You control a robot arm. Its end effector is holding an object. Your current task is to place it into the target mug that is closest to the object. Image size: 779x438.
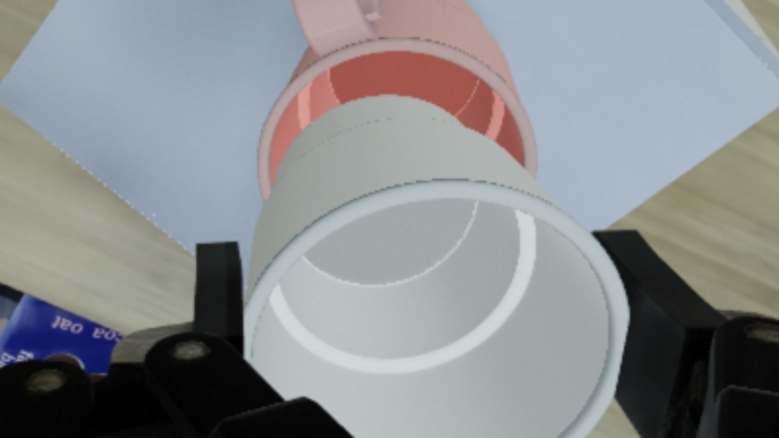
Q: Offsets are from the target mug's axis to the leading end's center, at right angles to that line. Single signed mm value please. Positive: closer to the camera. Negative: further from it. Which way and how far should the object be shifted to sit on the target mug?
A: 0.8
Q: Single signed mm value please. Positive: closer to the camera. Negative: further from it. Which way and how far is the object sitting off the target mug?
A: -0.8
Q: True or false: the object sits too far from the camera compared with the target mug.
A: True
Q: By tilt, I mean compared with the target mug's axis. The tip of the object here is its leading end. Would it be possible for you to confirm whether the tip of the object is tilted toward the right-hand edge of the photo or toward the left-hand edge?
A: It is tilted toward the left-hand edge.
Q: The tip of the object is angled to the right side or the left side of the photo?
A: It is angled to the left side.
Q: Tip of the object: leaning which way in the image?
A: Left
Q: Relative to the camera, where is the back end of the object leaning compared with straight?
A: Toward the camera
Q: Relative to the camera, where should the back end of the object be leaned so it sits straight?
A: Away from the camera
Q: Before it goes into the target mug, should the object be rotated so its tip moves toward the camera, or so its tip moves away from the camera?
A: It should be rotated so its tip moves toward the camera.
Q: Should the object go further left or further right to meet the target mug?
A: right
